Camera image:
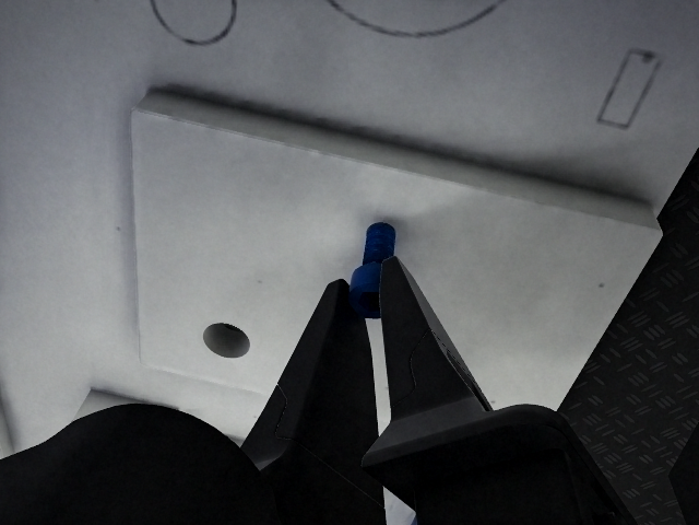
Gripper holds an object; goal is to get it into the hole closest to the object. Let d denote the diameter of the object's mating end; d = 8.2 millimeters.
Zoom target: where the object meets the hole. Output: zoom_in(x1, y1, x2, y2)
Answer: zoom_in(310, 190, 430, 310)
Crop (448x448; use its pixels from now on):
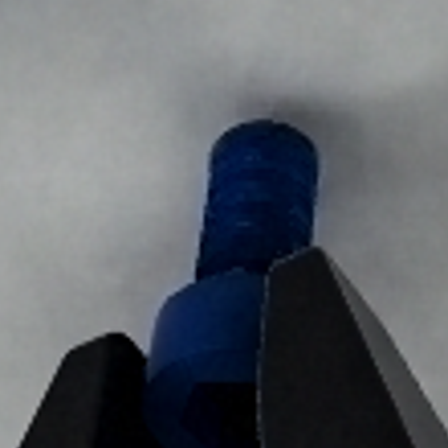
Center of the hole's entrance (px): [265, 170]
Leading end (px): [265, 164]
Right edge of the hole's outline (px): [322, 180]
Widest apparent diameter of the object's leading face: 107 px
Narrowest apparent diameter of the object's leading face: 85 px
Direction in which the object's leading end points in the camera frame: [0.12, -0.65, 0.75]
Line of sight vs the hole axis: 35°
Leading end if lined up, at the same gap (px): [262, 190]
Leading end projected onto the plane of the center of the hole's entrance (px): [269, 144]
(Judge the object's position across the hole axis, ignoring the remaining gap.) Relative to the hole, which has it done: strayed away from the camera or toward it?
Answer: toward
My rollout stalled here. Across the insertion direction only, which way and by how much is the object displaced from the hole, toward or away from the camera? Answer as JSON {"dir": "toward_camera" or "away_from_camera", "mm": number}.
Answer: {"dir": "toward_camera", "mm": 2.5}
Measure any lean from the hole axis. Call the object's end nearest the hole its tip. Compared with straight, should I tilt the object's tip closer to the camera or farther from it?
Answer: Farther from the camera.
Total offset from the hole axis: 2.5 mm
